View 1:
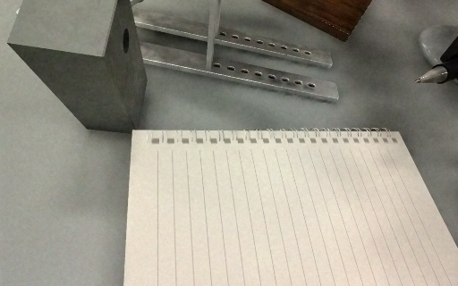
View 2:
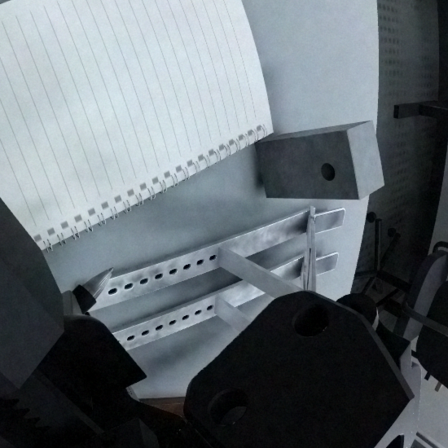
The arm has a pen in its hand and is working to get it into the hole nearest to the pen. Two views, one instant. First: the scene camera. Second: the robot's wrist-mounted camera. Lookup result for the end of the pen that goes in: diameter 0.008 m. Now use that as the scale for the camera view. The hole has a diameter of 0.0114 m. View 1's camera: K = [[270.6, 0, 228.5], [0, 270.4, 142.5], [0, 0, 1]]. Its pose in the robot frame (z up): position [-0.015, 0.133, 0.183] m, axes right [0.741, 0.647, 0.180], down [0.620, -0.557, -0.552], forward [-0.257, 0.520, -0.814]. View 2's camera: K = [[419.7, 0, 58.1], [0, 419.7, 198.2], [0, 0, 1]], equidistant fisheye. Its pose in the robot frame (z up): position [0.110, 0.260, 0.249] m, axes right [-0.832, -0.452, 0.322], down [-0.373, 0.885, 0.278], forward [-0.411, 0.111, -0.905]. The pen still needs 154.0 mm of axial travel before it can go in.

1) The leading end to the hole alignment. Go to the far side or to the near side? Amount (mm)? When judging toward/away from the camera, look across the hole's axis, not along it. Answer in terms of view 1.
1 mm to the near side
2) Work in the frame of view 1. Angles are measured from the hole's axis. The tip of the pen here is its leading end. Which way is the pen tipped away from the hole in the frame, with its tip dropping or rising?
dropping
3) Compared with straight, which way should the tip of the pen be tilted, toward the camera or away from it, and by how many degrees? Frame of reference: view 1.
Away from the camera, 10°
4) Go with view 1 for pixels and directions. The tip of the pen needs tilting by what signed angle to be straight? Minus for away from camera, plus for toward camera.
-10°
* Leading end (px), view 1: (414, 81)
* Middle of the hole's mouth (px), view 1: (126, 41)
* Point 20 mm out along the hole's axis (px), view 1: (169, 47)
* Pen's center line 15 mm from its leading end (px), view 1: (436, 74)
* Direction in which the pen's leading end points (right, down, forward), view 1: [-0.94, 0.30, -0.16]
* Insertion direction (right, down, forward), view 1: [-0.98, -0.11, -0.14]
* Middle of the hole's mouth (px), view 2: (327, 172)
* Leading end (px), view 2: (113, 267)
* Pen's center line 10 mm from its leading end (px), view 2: (98, 283)
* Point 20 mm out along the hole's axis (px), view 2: (309, 180)
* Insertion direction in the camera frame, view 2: [0.93, -0.29, 0.24]
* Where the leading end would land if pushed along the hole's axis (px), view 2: (329, 175)
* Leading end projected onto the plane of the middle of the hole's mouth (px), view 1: (126, 36)
